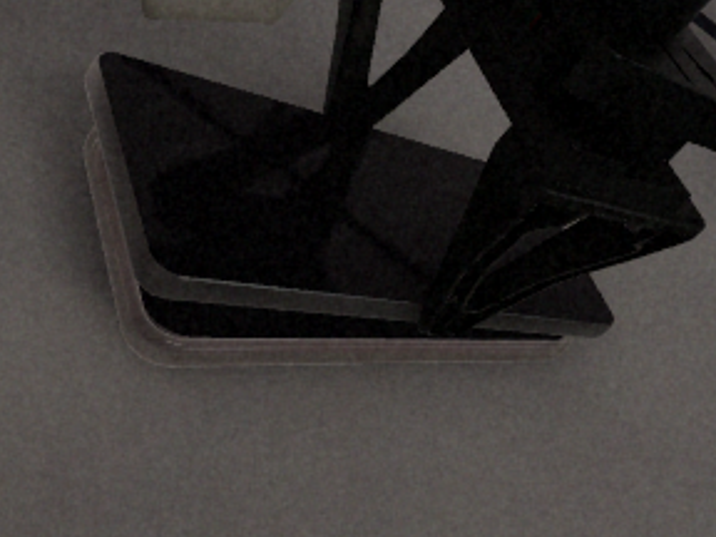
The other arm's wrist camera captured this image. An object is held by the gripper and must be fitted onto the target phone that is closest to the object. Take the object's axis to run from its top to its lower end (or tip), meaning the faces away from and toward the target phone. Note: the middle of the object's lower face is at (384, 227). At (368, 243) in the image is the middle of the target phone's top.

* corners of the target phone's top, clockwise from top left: (96, 115), (498, 186), (576, 342), (148, 340)
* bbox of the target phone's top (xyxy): [96, 115, 576, 342]
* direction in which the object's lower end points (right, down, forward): [-0.64, 0.64, 0.42]
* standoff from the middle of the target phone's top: 8.5 mm
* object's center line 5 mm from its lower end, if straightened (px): (393, 217)
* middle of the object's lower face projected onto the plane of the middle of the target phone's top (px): (370, 245)
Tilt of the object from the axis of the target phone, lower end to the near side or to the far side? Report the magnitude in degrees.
5° to the near side
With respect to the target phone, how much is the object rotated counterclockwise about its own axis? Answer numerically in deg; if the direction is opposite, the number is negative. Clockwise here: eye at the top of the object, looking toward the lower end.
0
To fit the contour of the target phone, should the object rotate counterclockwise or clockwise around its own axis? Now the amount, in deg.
0°
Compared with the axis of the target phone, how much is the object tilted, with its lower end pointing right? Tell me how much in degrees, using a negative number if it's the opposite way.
-1
